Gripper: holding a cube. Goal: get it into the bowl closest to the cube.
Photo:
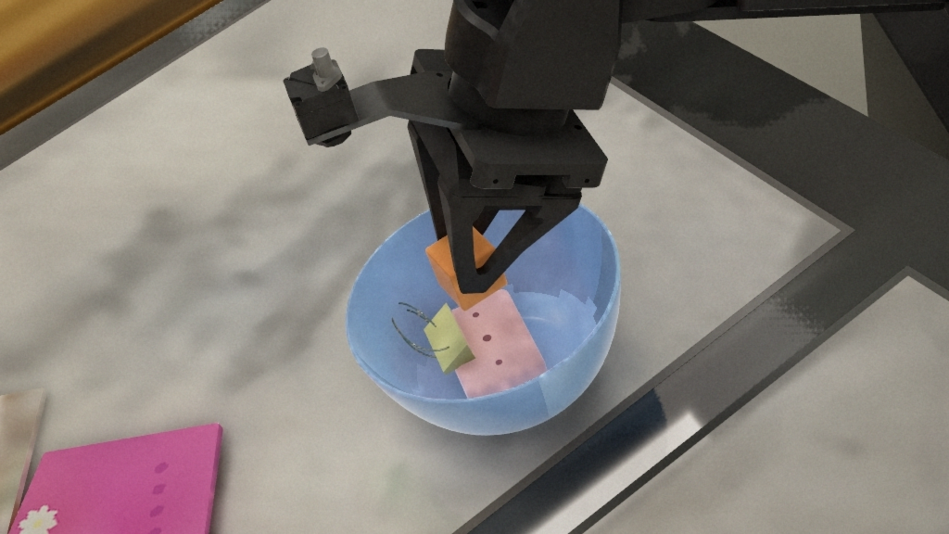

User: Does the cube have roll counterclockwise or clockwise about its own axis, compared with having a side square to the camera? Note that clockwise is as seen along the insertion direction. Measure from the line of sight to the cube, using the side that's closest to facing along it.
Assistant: Counterclockwise

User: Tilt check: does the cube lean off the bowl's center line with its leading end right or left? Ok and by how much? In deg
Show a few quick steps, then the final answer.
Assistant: Leading end at (473, 284)
10 mm back along its center line: (468, 271)
If it were straight, that would be at (468, 271)
The difference has a component of 0.4 px right
At about 1.94 px/mm, that's 0.4 / 1.94 = 0.2 mm
Its top leans asin(0.2 / 10) = 1° that way, so its leading end points left
So: Left, 1°
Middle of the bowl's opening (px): (479, 287)
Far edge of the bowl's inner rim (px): (444, 203)
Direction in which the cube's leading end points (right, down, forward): [0.25, 0.67, 0.69]
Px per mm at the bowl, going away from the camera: 1.3
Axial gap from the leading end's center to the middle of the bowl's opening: 2.1 mm
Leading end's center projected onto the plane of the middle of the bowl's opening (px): (474, 287)
